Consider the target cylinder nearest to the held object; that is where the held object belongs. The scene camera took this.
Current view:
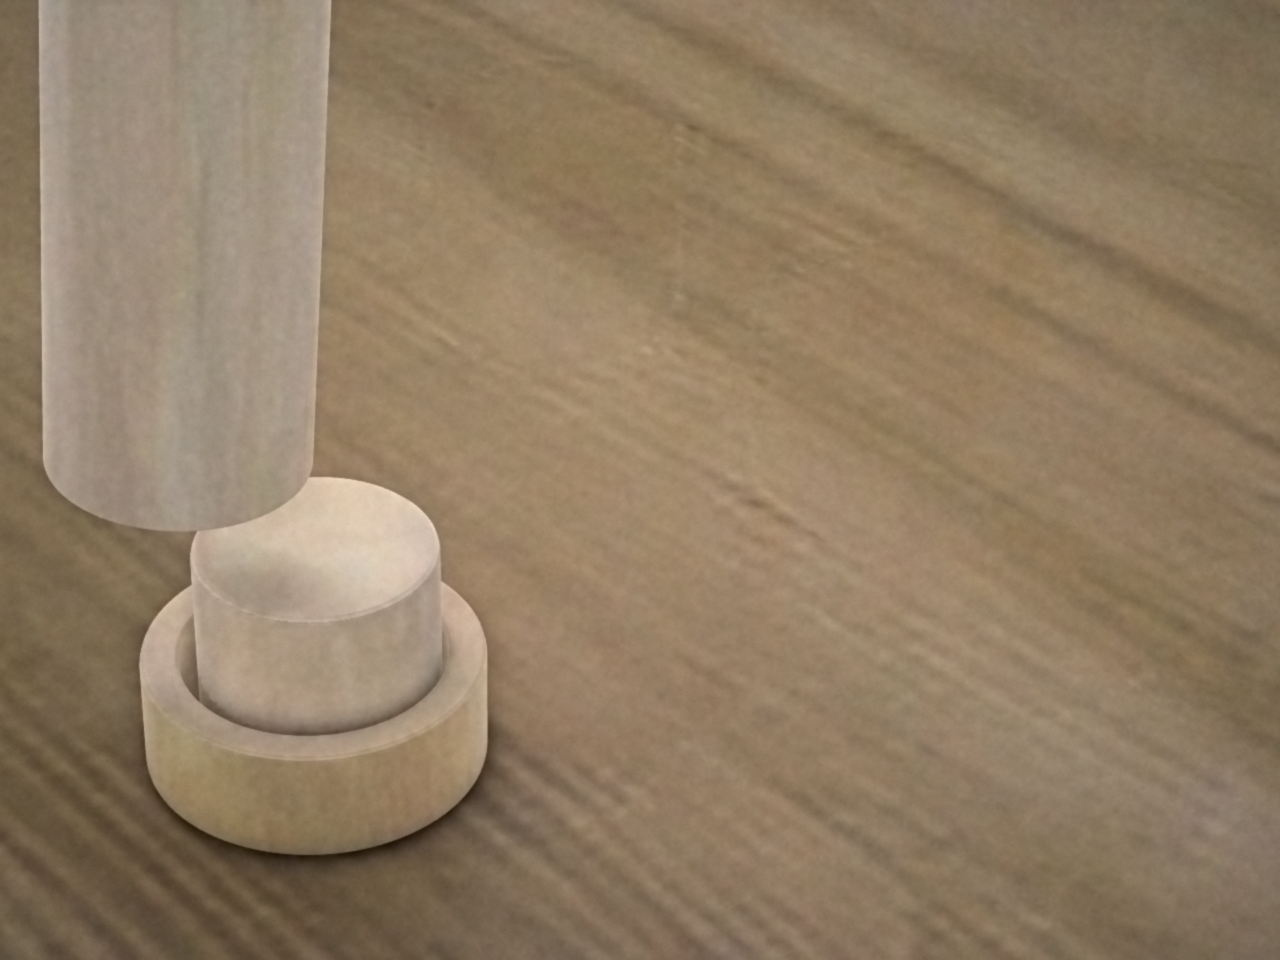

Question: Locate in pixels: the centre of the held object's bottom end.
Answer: x=178, y=458
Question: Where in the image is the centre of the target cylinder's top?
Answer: x=315, y=544
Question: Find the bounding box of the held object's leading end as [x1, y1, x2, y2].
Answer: [43, 388, 313, 532]
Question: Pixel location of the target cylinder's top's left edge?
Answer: x=188, y=551
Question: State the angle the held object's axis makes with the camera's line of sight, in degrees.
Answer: 57°
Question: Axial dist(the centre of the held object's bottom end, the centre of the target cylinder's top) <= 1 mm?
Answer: no
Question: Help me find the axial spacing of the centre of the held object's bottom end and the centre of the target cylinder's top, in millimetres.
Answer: 18.5 mm
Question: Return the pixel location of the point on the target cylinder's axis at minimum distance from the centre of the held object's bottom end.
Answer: x=309, y=410
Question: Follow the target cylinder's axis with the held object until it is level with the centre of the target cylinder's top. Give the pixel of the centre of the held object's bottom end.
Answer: x=187, y=593
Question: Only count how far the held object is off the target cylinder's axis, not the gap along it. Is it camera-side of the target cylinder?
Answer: Yes.
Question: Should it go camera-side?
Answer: No.
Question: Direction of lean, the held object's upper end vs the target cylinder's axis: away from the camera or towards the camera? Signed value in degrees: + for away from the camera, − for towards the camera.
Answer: +1
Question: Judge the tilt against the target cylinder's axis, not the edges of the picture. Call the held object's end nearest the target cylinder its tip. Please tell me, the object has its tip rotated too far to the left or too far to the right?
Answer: Too far to the left.
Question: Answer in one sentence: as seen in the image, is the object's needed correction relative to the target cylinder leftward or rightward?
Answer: Its needed correction is rightward.
